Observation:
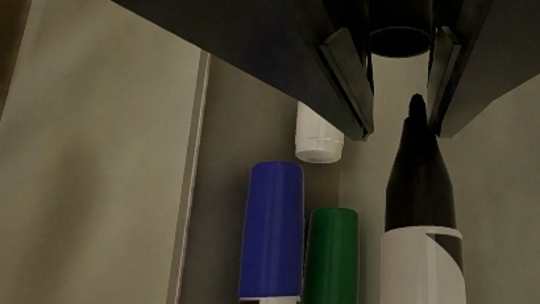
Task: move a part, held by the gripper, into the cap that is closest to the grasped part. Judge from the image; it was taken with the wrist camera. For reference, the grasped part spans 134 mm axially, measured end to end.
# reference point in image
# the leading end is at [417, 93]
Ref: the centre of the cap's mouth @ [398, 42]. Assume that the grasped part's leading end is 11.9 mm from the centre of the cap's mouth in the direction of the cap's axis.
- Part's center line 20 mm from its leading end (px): [419, 171]
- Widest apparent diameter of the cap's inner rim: 62 px
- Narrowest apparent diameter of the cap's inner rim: 29 px
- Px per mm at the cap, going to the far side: 1.9
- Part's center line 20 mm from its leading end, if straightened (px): [418, 174]
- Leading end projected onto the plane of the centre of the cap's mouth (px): [416, 48]
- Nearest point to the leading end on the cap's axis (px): [399, 88]
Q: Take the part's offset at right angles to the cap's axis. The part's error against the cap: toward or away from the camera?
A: Away
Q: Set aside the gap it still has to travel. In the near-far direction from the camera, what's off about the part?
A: It's too far from the camera.
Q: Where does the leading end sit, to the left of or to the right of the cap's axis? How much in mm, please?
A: 4.2 mm right
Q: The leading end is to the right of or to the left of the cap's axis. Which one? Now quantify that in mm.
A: 4.2 mm right
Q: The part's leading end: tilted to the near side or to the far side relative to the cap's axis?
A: Far side
